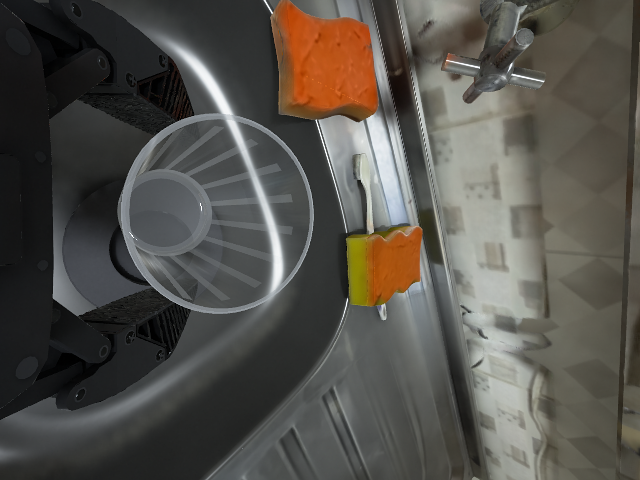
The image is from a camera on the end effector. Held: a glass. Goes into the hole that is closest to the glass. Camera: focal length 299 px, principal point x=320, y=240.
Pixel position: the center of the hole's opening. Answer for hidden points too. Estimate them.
x=155, y=248
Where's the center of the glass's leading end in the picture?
x=165, y=213
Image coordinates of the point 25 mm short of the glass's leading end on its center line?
x=174, y=213
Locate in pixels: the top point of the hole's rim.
x=153, y=210
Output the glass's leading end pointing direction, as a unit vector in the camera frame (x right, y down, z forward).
[-0.65, -0.08, 0.76]
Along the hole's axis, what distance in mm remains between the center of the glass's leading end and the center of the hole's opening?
Unclear when looking along the axis: roughly 16 to 47 mm. A look from the side would help.
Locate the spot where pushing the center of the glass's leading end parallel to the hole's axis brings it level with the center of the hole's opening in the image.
x=155, y=213
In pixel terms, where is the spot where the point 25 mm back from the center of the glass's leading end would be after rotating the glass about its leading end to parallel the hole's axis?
x=173, y=212
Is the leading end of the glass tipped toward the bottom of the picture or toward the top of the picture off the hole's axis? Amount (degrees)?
1° up
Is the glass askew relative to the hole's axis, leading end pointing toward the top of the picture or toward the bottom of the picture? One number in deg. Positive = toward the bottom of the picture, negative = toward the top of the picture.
-1
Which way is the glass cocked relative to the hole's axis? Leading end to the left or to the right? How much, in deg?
0°
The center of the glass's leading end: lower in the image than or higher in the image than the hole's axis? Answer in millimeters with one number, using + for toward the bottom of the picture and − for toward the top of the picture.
-30
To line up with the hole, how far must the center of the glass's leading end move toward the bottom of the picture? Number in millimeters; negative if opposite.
30
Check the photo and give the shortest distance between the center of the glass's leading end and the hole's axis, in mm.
30
